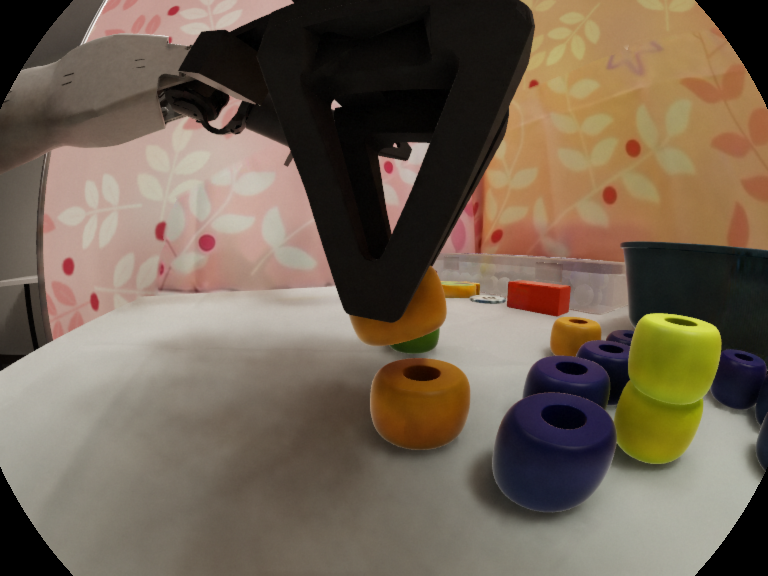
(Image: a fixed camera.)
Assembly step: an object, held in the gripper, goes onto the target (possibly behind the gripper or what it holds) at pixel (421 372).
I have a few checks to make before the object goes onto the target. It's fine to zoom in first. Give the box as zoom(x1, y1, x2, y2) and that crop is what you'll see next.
zoom(310, 240, 500, 430)
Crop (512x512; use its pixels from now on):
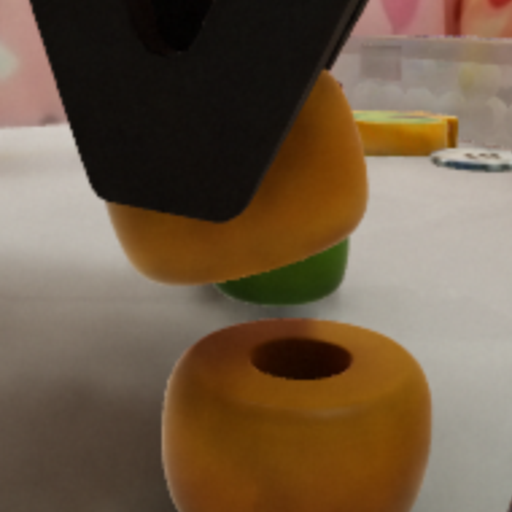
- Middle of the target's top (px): (300, 356)
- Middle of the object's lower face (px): (254, 252)
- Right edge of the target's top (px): (421, 357)
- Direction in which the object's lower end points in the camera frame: [0.26, 0.97, 0.02]
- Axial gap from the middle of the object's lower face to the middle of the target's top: 8.6 mm
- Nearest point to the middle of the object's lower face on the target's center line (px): (304, 278)
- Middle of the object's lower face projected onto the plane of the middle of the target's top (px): (252, 324)

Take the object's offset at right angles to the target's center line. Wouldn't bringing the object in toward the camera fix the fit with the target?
Yes

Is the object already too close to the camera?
No

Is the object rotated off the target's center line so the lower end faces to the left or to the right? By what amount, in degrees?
Right, 15.9°

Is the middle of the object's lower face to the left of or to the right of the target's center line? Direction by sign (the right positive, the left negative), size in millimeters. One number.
-5.3

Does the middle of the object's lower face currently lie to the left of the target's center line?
Yes

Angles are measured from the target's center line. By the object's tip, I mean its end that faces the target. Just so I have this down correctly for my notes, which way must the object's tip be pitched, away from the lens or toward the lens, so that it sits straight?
Away

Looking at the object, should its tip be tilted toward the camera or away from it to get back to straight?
away
